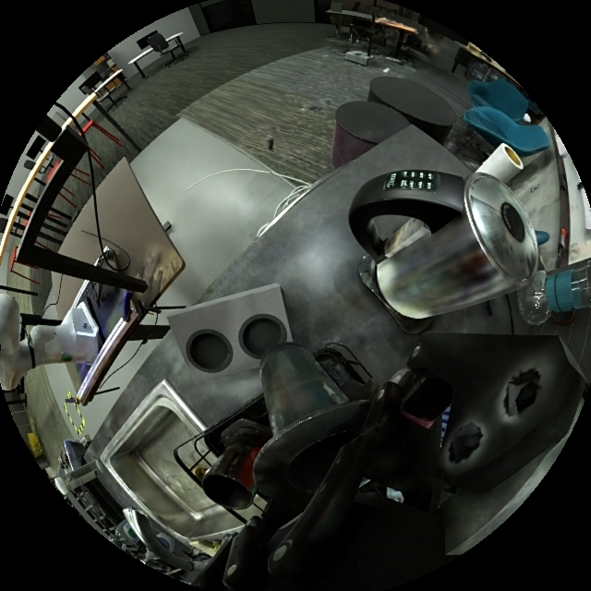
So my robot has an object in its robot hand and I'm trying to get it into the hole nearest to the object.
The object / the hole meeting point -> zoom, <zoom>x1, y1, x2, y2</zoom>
<zoom>140, 230, 400, 490</zoom>
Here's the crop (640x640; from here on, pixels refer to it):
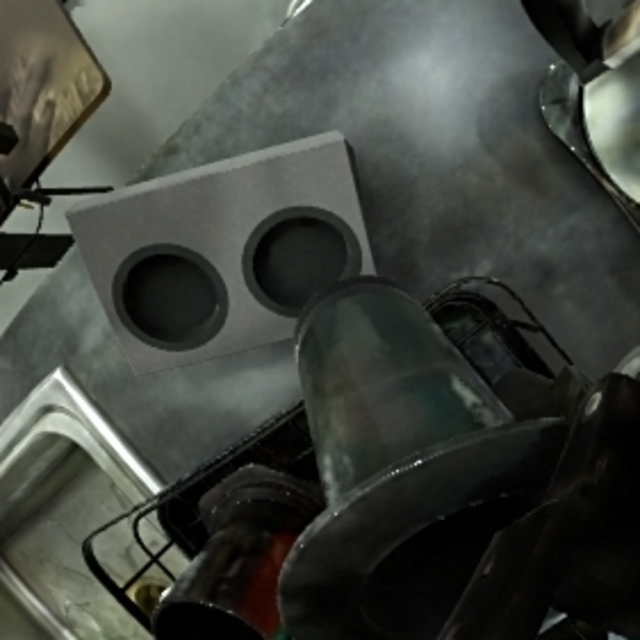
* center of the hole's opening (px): (302, 264)
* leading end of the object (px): (361, 338)
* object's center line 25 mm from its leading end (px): (375, 368)
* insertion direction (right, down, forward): [-0.25, -0.21, 0.95]
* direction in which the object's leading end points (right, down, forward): [-0.23, -0.12, 0.97]
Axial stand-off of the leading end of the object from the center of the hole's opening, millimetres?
Hard to tell at this size: probably 68 to 98 mm. A closer look would settle it.
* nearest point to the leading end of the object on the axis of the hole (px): (328, 352)
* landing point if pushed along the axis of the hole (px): (327, 255)
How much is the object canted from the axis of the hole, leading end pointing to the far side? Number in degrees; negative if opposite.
5.5
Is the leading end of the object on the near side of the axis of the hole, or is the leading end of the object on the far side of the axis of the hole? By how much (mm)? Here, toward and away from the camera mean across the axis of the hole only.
0.8 mm to the near side
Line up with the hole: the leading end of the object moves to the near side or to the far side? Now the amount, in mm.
0.8 mm to the far side
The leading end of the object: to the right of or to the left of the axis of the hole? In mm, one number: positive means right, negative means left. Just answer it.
14.3
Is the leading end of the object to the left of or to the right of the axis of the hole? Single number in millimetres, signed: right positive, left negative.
14.3
